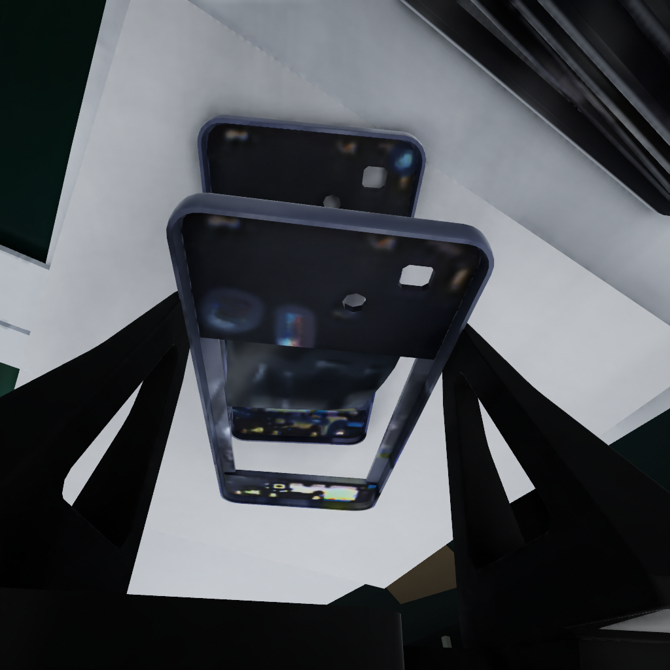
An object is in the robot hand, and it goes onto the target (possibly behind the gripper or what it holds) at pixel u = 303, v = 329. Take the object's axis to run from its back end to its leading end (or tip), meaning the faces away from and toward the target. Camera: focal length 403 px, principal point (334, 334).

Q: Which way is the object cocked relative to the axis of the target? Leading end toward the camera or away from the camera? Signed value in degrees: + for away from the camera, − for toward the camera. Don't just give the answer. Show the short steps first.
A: Leading end at (311, 406)
10 mm back along its center line: (309, 429)
If it were straight, that would be at (310, 427)
The difference has a component of 2.6 px away from the camera
At about 1.79 px/mm, that's 2.6 / 1.79 = 1.5 mm
Its back end leans asin(1.5 / 10) = 9° that way, so its leading end points toward the camera
=> -9
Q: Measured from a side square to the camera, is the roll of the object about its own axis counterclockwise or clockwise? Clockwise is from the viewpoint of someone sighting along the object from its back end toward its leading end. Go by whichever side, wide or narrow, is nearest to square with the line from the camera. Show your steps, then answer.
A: Across its leading end, its midline runs from (207, 397) to (410, 414)
Square to the camera, that would run from (208, 399) to (411, 412)
So it's rolled about 2° clockwise
=> clockwise
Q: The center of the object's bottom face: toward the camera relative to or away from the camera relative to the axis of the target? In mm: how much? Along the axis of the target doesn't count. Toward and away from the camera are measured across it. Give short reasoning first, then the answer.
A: Leading end at (311, 406), target at (303, 329)
Gap along the axis ≈ 40.3 mm
Pushed straight on, it lands at (313, 339)
Its miss has a component of 9.2 px away from the camera
Scale that way ≈ 1.74 px/mm
Offset = 9.2 / 1.74 = 5.3 mm
=> away, 5.3 mm
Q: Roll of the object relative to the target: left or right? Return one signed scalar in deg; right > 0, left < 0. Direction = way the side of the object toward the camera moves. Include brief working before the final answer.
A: Across its leading end, its midline runs from (207, 397) to (410, 414)
Matched to the target, that would run from (207, 399) to (411, 412)
So it's rolled about 2° right
=> 2
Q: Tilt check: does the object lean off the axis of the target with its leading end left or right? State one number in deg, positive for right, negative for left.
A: 1
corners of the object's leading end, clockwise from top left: (168, 186), (499, 226), (371, 498), (224, 488)
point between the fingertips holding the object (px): (323, 321)
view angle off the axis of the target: 37°
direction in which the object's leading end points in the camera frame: [0.02, -0.72, 0.69]
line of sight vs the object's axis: 56°
